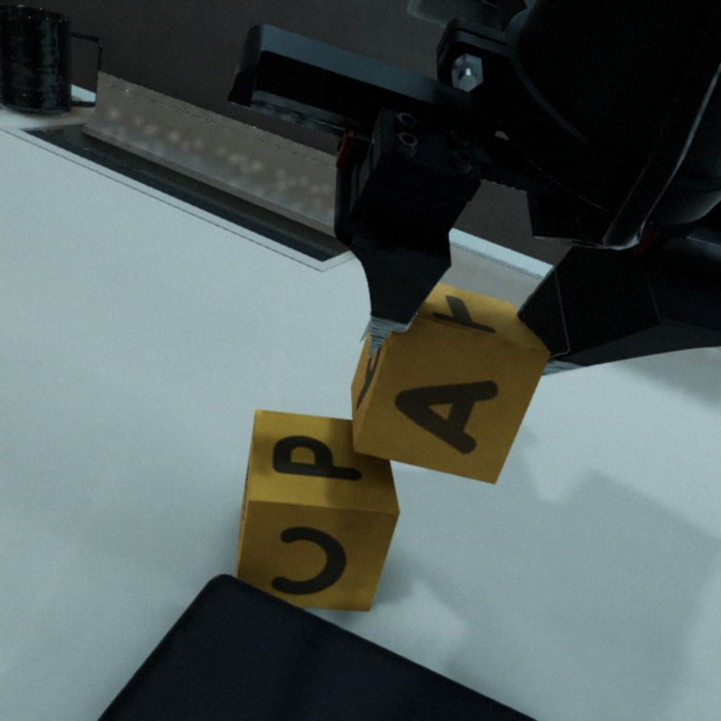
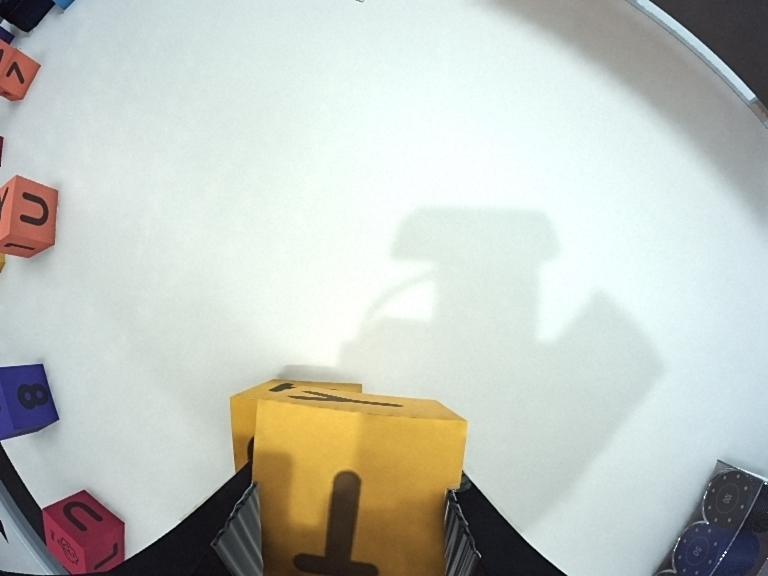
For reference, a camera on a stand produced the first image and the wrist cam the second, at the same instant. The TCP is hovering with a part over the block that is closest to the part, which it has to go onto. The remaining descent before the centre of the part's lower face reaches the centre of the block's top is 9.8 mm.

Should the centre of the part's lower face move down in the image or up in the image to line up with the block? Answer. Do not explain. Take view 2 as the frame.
down
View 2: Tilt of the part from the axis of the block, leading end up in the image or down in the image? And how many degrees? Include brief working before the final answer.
Leading end at [362, 459]
30 mm back along its center line: [356, 485]
If it were straight, that would be at [346, 496]
The difference has a component of 10.9 px up in the image
At about 2.97 px/mm, that's 10.9 / 2.97 = 3.7 mm
Its tail end leans asin(3.7 / 30) = 7° that way, so its leading end points down in the image
Answer: 7° down
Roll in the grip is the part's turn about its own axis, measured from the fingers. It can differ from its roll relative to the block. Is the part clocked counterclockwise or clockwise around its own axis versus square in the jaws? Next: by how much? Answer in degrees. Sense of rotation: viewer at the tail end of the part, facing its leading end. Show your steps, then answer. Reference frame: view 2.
Across its leading end, its midline runs from [295, 449] to [429, 464]
Square in the fingers, that would run from [295, 456] to [429, 458]
So it's rolled about 6° clockwise
Answer: 6° clockwise
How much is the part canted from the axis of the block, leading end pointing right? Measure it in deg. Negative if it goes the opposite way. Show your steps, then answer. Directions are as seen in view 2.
Leading end at [362, 459]
30 mm back along its center line: [356, 485]
If it were straight, that would be at [346, 496]
The difference has a component of 10.0 px right
At about 3.47 px/mm, that's 10.0 / 3.47 = 2.9 mm
Its tail end leans asin(2.9 / 30) = 6° that way, so its leading end points left
Answer: -6
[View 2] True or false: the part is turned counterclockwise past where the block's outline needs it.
False
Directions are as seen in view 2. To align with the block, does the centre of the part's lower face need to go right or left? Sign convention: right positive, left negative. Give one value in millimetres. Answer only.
-33.2
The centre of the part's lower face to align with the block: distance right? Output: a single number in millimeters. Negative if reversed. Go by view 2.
-33.2
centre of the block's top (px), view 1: [323, 456]
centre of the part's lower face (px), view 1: [417, 432]
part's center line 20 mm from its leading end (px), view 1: [434, 383]
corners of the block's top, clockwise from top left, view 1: [255, 408], [383, 422], [401, 512], [248, 499]
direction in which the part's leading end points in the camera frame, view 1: [-0.27, 0.89, 0.37]
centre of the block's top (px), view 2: [285, 458]
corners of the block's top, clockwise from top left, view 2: [228, 395], [343, 405], [346, 516], [237, 500]
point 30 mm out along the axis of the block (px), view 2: [256, 488]
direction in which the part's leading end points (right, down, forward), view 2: [-0.01, 0.20, 0.98]
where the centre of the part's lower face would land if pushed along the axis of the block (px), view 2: [365, 449]
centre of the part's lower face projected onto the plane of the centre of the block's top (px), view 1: [411, 453]
